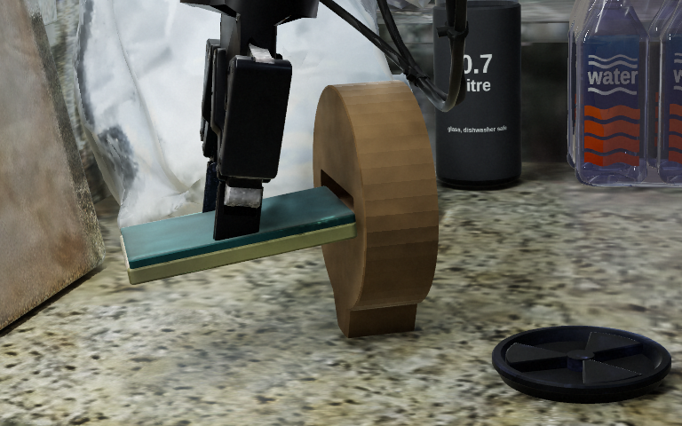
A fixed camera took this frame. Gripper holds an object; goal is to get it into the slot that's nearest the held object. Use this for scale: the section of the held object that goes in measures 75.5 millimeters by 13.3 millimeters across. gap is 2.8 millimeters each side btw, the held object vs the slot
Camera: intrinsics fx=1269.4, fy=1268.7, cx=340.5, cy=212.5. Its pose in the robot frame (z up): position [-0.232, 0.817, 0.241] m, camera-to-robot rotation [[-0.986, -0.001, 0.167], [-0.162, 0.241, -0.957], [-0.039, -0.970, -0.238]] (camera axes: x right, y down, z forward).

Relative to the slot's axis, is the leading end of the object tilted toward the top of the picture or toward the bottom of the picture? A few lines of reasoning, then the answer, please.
Leading end at (341, 209)
50 mm back along its center line: (251, 229)
If it were straight, that would be at (250, 218)
The difference has a component of 10.6 px toward the bottom of the picture
At about 1.87 px/mm, that's 10.6 / 1.87 = 5.7 mm
Its back end leans asin(5.7 / 50) = 7° that way, so its leading end points toward the top of the picture
So: Up

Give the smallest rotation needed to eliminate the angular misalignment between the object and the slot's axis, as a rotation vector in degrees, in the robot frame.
[3, -6, 0]

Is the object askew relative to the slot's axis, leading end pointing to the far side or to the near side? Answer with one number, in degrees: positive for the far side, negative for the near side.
-2

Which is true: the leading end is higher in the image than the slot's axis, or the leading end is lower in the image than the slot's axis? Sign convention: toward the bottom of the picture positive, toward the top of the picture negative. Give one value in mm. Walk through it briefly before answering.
Leading end at (341, 209), slot at (336, 198)
Gap along the axis ≈ 3.0 mm
Pushed straight in, it lands at (347, 209)
Its miss has a component of 11.9 px toward the bottom of the picture
Scale that way ≈ 1.81 px/mm
Offset = 11.9 / 1.81 = 6.6 mm
So: 6.6

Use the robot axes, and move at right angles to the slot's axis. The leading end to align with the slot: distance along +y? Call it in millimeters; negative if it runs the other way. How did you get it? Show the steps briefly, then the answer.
Move toward the bottom of the picture ≈ -6.6 mm, along [-0.09, 0.22, -0.97]
Move to the far side ≈ 23.7 mm, along [0.38, -0.90, -0.24]
y: -6.6 × 0.22 + 23.7 × -0.9 = -22.8 mm
So: -22.8

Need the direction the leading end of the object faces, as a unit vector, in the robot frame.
[-0.92, -0.38, 0.12]

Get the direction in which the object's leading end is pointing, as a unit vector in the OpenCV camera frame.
[0.96, -0.20, 0.18]

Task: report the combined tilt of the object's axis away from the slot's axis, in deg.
7
